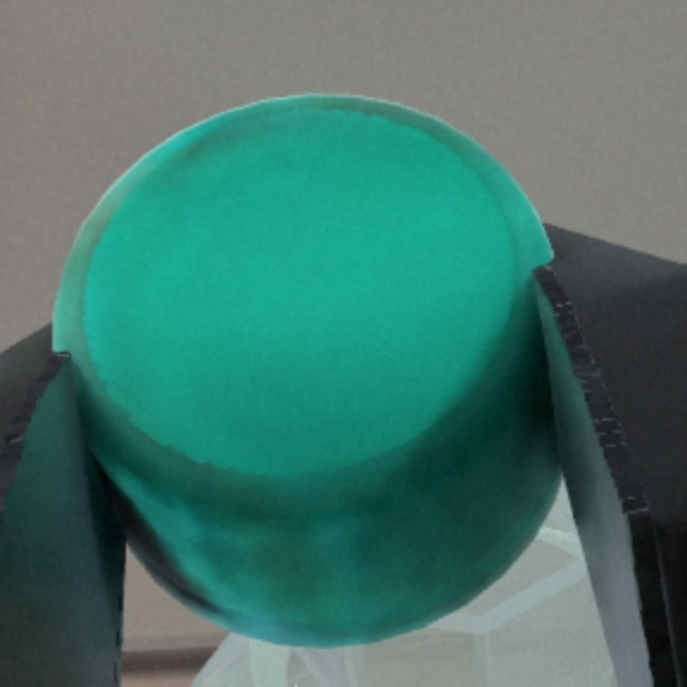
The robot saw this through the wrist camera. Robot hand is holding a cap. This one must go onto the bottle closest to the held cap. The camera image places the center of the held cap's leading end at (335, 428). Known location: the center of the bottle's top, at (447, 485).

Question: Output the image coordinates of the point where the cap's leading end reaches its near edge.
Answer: (360, 648)
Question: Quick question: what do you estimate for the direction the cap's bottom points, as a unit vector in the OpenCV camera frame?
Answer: [0.12, 0.61, 0.78]
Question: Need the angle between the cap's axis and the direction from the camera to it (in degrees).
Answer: 30.2°
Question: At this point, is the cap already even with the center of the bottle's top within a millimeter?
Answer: No
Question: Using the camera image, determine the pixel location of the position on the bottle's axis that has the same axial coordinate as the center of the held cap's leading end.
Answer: (437, 387)
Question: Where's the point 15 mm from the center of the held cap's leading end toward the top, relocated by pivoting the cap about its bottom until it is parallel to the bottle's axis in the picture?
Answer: (311, 263)
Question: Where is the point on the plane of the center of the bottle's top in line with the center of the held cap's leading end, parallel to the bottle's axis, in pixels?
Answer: (349, 526)
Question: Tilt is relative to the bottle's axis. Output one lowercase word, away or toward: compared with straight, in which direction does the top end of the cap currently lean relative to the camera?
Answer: toward
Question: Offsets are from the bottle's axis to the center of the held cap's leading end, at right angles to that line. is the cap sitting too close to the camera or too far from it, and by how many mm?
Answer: too close to the camera, 2.6 mm
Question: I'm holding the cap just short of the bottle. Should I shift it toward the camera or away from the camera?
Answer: I should shift it away from the camera.
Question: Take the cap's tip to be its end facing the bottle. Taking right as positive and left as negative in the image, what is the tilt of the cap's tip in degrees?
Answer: 2.9°
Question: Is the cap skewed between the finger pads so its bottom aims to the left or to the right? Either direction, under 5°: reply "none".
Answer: none
